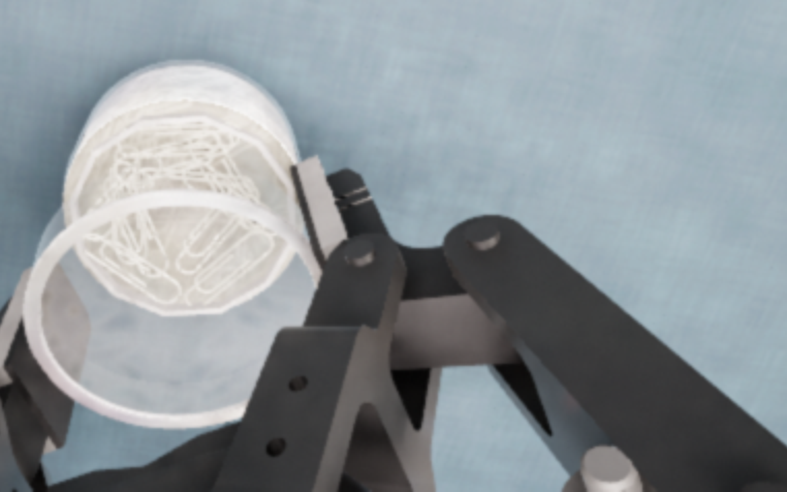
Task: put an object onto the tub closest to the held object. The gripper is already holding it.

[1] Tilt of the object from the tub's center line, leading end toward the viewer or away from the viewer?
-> Toward
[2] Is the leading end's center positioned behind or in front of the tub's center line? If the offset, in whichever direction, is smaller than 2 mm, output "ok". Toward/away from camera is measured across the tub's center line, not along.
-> Behind
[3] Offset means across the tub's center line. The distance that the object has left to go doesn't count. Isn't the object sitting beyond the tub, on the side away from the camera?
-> Yes
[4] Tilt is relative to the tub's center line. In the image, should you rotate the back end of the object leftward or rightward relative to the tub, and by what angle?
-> Leftward, 4°
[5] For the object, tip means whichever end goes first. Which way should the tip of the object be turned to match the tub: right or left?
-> Right
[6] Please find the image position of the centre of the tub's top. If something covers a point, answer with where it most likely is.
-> (183, 221)
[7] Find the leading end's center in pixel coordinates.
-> (179, 280)
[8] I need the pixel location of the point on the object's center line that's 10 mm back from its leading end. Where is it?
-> (180, 315)
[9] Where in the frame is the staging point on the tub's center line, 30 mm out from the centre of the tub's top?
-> (176, 301)
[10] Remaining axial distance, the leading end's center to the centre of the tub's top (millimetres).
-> 18.4 mm
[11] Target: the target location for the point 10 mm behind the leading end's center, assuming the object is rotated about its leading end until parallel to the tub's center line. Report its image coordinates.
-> (176, 310)
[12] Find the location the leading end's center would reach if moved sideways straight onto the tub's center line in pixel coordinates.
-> (179, 267)
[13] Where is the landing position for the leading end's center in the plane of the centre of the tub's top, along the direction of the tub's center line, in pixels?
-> (183, 234)
